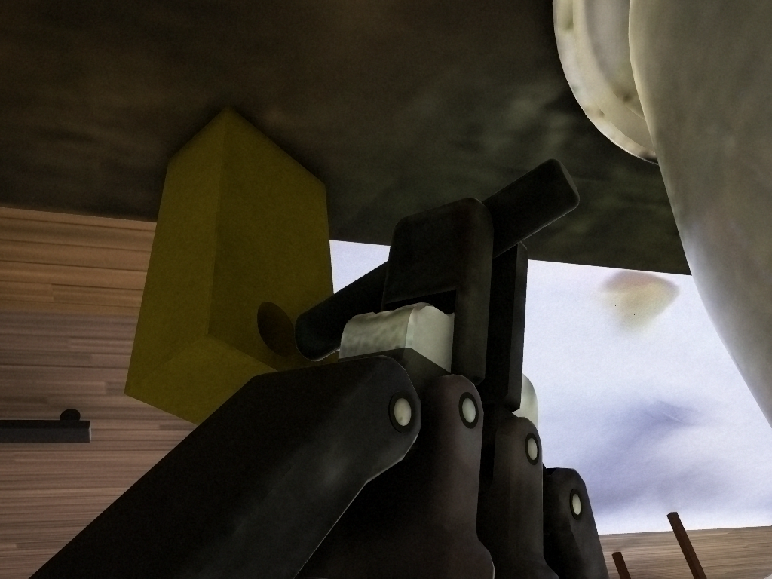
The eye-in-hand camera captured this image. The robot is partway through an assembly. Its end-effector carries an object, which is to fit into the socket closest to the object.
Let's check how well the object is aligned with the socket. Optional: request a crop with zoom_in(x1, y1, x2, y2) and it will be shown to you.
zoom_in(220, 270, 410, 460)
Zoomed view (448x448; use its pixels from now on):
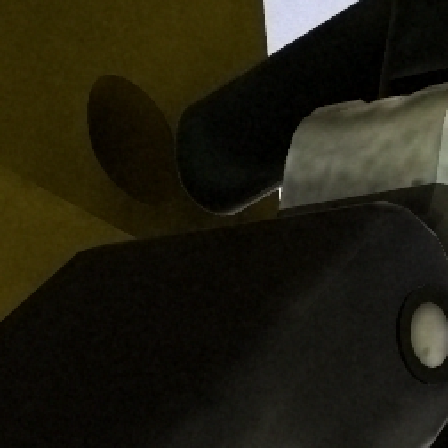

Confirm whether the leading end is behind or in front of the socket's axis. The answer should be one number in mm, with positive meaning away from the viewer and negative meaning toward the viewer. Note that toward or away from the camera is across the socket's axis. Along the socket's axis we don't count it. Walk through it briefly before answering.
Leading end at (199, 165), socket at (134, 139)
Gap along the axis ≈ 4.7 mm
Pushed straight in, it lands at (167, 187)
Its miss has a component of 0.7 px away from the viewer
Scale that way ≈ 5.41 px/mm
Offset = 0.7 / 5.41 = 0.1 mm
Final answer: 0.1

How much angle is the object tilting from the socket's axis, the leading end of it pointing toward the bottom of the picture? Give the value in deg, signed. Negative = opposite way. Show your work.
Leading end at (199, 165)
20 mm back along its center line: (345, 77)
If it were straight, that would be at (345, 69)
The difference has a component of 6.4 px toward the bottom of the picture
At about 10.22 px/mm, that's 6.4 / 10.22 = 0.6 mm
Its back end leans asin(0.6 / 20) = 2° that way, so its leading end points toward the top of the picture
Final answer: -2

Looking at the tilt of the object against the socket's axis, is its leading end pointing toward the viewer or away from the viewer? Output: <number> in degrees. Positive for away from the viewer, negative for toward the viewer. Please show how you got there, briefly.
Leading end at (199, 165)
20 mm back along its center line: (345, 77)
If it were straight, that would be at (345, 69)
The difference has a component of 3.3 px toward the viewer
At about 4.5 px/mm, that's 3.3 / 4.5 = 0.7 mm
Its back end leans asin(0.7 / 20) = 2° that way, so its leading end points away from the viewer
Final answer: 2
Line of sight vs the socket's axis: 56 degrees
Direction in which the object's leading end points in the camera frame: [-0.77, 0.47, 0.44]
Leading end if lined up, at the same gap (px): (166, 117)
